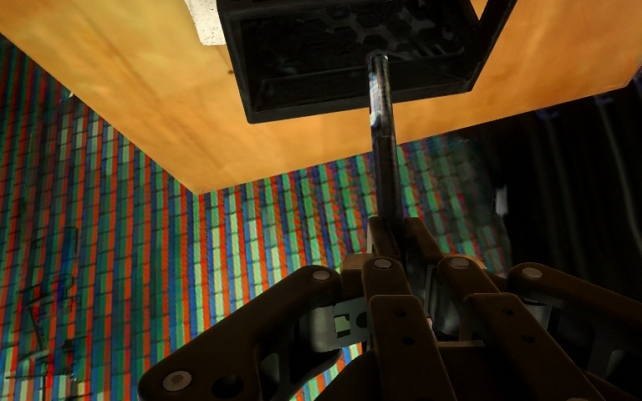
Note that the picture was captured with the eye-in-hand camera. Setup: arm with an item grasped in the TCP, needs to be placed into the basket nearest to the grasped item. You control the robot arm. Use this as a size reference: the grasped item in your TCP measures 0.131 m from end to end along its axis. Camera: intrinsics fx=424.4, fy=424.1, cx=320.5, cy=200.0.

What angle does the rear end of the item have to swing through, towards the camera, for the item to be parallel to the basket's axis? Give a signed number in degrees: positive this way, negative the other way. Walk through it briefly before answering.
Leading end at (376, 55)
50 mm back along its center line: (384, 143)
If it were straight, that would be at (402, 142)
The difference has a component of 2.7 px closer to the camera
At about 1.09 px/mm, that's 2.7 / 1.09 = 2.5 mm
Its rear end leans asin(2.5 / 50) = 3° that way, so its leading end points farther from the camera
So: -3

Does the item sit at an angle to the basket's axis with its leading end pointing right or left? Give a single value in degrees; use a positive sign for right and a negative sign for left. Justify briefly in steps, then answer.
Leading end at (376, 55)
50 mm back along its center line: (384, 143)
If it were straight, that would be at (402, 142)
The difference has a component of 17.5 px left
At about 2.32 px/mm, that's 17.5 / 2.32 = 7.5 mm
Its rear end leans asin(7.5 / 50) = 9° that way, so its leading end points right
So: 9

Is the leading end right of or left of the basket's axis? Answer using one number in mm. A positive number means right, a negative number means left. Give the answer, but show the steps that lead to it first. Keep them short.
Leading end at (376, 55), basket at (369, 55)
Gap along the axis ≈ 1.1 mm
Pushed straight in, it lands at (375, 54)
Its miss has a component of 6.5 px right
Scale that way ≈ 2.09 px/mm
Offset = 6.5 / 2.09 = 3.1 mm
So: 3.1

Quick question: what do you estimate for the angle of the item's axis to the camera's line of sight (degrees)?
48 deg

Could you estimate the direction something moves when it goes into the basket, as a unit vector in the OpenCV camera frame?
[-0.18, -0.90, 0.40]
